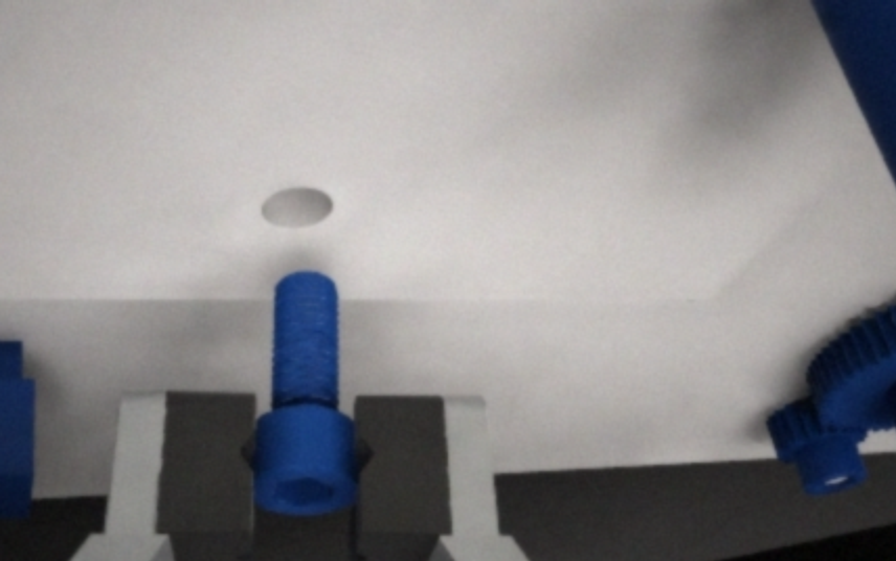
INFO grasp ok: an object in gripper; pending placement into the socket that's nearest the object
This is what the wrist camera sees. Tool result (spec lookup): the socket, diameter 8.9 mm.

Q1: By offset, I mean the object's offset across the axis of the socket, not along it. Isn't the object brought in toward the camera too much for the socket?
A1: No

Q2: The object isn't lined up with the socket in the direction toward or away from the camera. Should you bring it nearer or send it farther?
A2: Nearer

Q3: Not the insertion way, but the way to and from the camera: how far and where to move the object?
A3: 3.0 mm closer to the camera

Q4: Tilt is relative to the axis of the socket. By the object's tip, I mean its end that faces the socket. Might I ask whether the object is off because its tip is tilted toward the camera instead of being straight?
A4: No

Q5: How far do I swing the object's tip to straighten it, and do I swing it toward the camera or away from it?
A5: 6°, toward the camera

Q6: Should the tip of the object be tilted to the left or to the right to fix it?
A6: The tip should be tilted to the left.

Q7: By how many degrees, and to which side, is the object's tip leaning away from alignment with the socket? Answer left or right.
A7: 7 degrees, right
